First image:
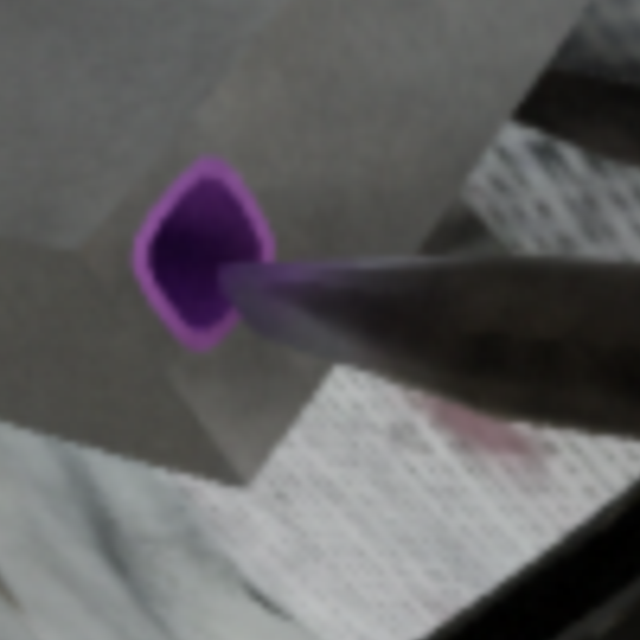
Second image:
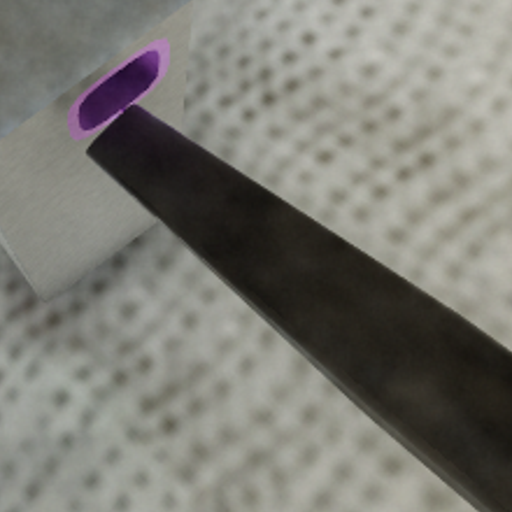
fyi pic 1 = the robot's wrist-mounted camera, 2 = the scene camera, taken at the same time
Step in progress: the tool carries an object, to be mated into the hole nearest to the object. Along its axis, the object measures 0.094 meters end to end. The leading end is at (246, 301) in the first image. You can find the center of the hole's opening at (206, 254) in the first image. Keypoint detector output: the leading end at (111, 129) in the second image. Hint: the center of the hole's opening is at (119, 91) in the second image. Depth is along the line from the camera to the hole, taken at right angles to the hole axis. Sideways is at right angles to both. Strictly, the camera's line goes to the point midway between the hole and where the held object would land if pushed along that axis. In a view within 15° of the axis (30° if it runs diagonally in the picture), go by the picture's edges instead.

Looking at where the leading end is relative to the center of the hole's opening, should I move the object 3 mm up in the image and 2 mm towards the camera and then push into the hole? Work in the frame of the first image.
No. Tilt the object's back end 9.3° away from the camera, pivoting on its leading end. Then make that move, and slide it straight in.
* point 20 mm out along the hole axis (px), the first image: (424, 288)
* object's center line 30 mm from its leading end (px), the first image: (550, 339)
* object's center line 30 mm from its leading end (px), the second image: (470, 412)
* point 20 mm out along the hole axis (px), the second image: (296, 272)
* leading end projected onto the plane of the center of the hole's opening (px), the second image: (91, 107)
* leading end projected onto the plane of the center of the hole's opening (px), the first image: (219, 296)
